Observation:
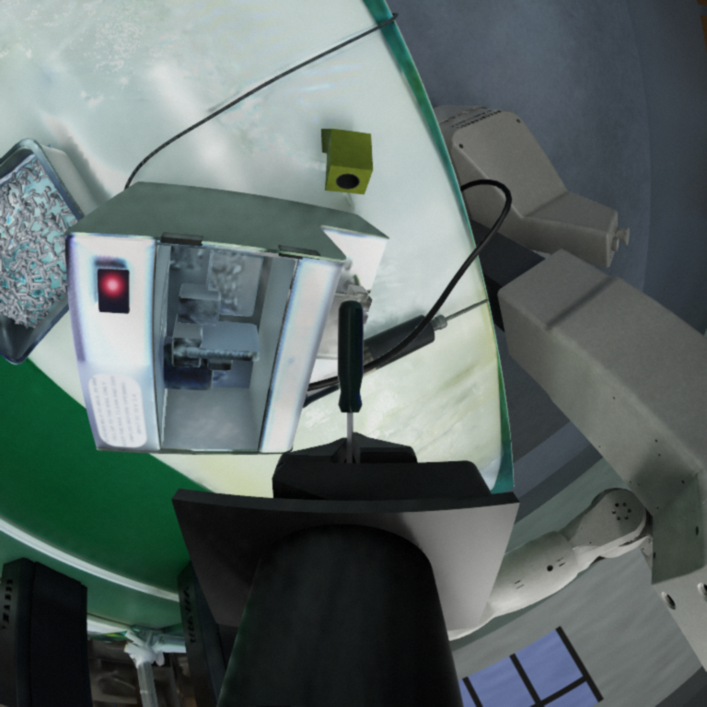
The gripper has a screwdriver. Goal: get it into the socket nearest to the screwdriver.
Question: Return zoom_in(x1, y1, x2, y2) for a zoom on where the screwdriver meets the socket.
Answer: zoom_in(210, 100, 560, 450)
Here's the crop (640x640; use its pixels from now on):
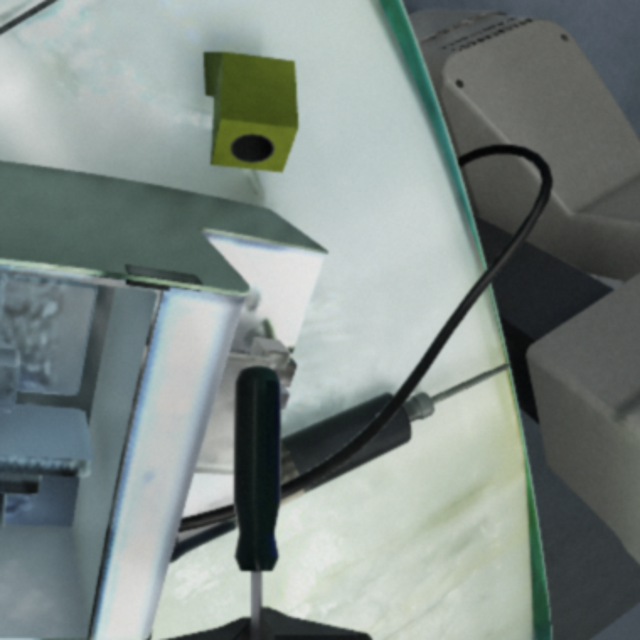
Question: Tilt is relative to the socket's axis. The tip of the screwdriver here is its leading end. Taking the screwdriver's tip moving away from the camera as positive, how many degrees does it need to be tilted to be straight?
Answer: 10.3°
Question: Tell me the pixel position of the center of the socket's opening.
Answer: x=252, y=148
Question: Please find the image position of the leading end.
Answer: x=257, y=367
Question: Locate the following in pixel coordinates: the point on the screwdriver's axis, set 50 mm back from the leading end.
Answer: x=256, y=536
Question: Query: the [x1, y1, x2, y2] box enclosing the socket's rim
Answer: [232, 135, 272, 161]
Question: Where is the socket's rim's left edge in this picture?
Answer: x=231, y=148
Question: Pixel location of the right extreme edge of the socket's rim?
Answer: x=272, y=148
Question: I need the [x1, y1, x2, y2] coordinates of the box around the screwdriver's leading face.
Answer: [237, 363, 277, 372]
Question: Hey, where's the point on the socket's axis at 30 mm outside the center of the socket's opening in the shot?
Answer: x=252, y=213
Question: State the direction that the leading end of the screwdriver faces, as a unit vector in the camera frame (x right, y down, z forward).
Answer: [0.00, -1.00, 0.08]
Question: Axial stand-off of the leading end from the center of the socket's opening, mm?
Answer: 87.0 mm
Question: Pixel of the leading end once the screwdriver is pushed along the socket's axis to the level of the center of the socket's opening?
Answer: x=257, y=149
